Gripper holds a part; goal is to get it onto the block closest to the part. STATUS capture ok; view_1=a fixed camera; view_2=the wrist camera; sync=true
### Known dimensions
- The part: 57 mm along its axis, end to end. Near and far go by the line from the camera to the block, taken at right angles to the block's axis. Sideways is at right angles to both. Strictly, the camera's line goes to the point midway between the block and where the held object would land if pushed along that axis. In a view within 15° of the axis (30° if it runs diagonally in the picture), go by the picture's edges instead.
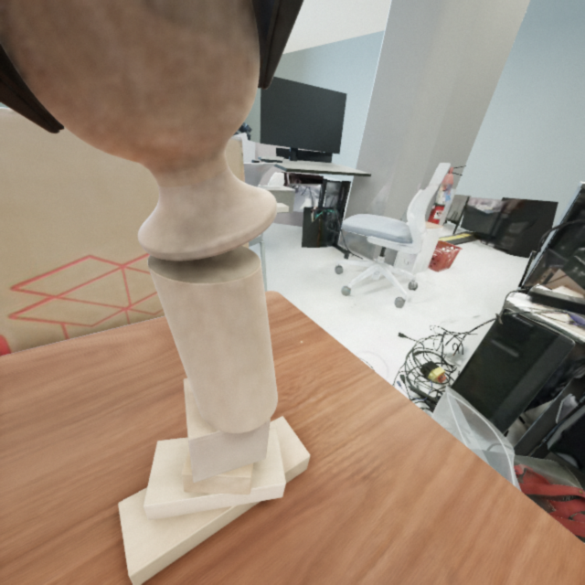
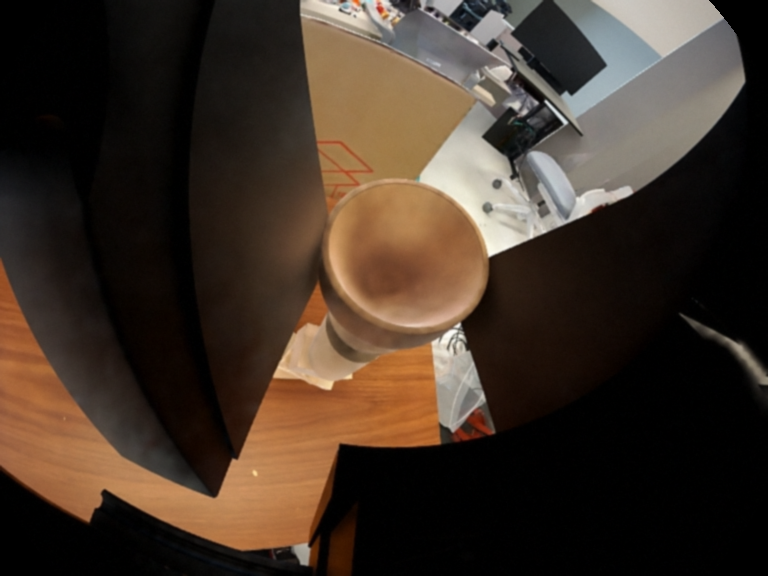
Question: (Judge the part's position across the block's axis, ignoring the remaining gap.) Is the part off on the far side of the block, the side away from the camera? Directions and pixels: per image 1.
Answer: Yes
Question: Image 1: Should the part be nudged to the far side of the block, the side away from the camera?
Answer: No
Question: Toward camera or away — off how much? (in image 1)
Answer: 9 mm away from the camera.
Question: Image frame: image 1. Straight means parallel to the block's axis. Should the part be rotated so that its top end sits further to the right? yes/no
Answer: yes
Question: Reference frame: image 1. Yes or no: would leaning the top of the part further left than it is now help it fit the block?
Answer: no
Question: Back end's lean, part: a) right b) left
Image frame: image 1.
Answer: b
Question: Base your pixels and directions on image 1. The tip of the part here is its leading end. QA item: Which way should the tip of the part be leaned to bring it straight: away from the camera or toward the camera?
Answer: The tip should be leaned 6.6° toward the camera.
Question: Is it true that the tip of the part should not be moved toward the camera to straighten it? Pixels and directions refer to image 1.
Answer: No
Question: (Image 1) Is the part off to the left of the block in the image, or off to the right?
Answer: It's off to the right.
